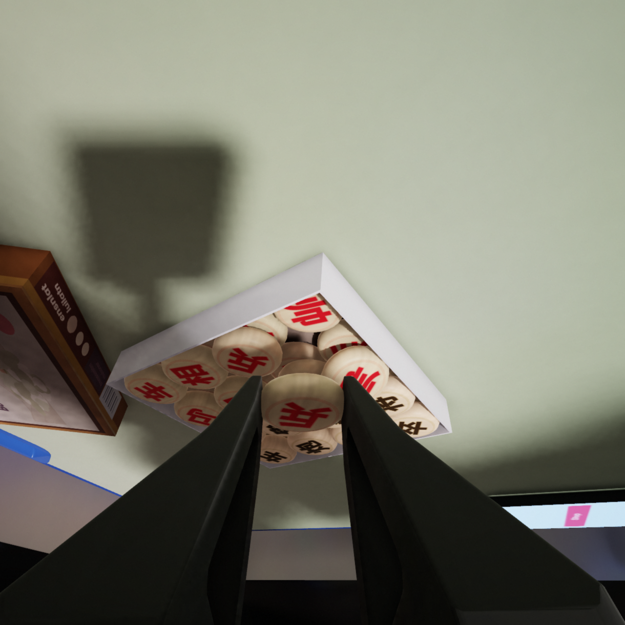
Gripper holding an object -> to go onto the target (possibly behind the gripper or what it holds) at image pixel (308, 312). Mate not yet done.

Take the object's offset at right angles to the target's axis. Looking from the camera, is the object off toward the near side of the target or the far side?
Far side
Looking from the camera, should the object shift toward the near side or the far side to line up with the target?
Near side
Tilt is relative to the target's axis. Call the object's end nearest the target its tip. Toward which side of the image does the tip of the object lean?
Left
